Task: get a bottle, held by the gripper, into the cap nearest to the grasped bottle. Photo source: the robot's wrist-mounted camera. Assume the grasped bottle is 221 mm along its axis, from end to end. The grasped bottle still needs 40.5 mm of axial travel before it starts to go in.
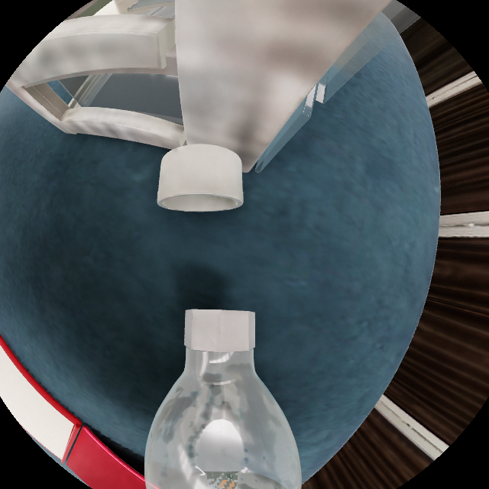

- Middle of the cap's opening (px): (200, 204)
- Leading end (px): (220, 311)
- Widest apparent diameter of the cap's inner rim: 75 px
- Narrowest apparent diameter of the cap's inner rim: 16 px
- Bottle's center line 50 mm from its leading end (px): (220, 428)
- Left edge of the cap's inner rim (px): (163, 205)
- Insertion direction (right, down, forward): [-0.01, -1.00, 0.00]
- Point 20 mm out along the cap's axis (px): (200, 258)
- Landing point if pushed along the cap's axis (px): (218, 204)
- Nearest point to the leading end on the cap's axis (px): (202, 312)

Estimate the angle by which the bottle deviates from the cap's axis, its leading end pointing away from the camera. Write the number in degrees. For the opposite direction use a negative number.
22

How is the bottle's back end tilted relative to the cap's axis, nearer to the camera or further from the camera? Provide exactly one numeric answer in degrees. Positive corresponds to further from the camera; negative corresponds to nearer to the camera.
-22

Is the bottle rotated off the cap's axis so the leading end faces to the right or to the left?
Right

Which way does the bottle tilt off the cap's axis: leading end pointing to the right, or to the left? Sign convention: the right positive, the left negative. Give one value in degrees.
5
